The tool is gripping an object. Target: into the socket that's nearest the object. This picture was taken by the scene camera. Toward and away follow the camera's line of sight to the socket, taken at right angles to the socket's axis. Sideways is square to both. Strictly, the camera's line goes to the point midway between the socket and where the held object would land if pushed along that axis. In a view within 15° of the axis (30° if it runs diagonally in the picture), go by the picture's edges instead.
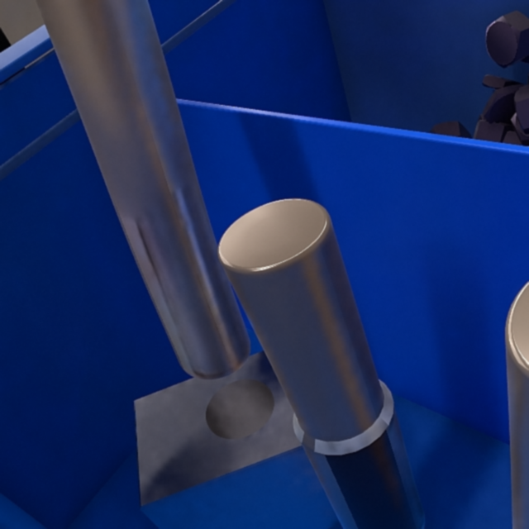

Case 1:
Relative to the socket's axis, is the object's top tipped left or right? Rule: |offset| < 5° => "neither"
Right
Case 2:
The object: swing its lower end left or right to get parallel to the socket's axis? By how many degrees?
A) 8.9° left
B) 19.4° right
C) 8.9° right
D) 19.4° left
C
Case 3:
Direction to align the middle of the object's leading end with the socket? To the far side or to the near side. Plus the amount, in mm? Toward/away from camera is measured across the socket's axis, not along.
Far side, 1.7 mm
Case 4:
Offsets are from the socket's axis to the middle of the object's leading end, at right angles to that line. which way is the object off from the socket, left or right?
right
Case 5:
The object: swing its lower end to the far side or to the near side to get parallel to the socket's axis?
Far side
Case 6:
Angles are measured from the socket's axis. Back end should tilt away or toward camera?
toward
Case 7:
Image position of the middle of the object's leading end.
(217, 357)
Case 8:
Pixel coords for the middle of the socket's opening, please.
(239, 408)
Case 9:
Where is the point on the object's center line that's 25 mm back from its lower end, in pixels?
(189, 277)
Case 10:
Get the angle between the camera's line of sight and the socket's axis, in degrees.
38.4°
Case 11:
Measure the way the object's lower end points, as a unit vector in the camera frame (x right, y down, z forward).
[0.22, 0.83, 0.52]
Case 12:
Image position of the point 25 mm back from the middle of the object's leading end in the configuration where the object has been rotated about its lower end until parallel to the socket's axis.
(178, 292)
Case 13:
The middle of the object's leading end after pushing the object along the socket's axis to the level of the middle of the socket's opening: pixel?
(247, 409)
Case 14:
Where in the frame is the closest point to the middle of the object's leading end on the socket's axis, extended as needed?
(209, 357)
